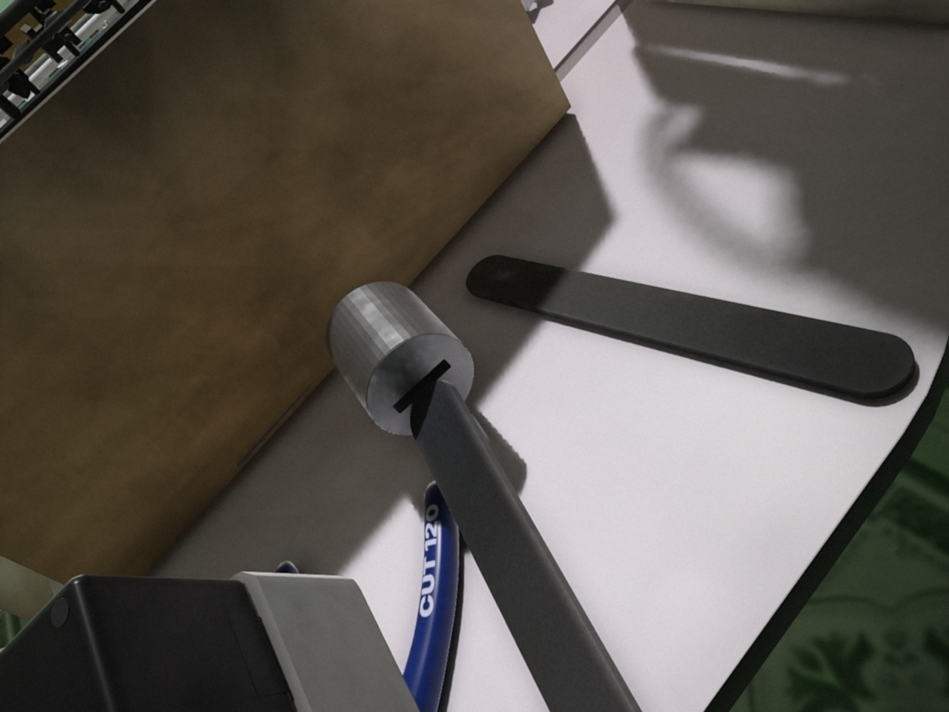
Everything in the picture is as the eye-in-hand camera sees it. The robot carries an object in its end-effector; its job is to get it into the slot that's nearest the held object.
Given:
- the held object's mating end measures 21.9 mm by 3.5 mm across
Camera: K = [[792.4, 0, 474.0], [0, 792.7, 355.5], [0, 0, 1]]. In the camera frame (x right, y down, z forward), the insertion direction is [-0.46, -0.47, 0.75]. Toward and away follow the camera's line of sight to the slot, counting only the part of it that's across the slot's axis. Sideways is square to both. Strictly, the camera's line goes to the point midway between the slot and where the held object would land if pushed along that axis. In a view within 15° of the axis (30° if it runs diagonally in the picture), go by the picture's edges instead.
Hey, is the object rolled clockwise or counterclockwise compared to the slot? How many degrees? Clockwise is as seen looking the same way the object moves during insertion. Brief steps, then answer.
Across its leading end, its midline runs from (413,402) to (432,378)
Matched to the slot, that would run from (409,400) to (436,380)
So it's rolled about 23° counterclockwise
=> 23° counterclockwise

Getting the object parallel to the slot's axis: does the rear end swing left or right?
right

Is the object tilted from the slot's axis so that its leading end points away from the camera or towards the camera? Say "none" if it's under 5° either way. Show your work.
If it were straight, the object would be seen about 41° from end-on
It's seen about 51° from end-on
Its rear end leans 51 - 41 = 10° away from the camera, so its leading end points towards the camera
=> towards

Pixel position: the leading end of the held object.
(423,390)

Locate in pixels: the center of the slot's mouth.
(422,386)

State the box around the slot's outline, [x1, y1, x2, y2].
[391, 358, 451, 414]

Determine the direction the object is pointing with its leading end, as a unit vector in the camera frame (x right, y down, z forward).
[-0.41, -0.66, 0.63]

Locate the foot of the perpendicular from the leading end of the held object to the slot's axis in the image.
(423,388)

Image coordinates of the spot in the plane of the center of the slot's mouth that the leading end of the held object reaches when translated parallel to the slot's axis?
(421,388)
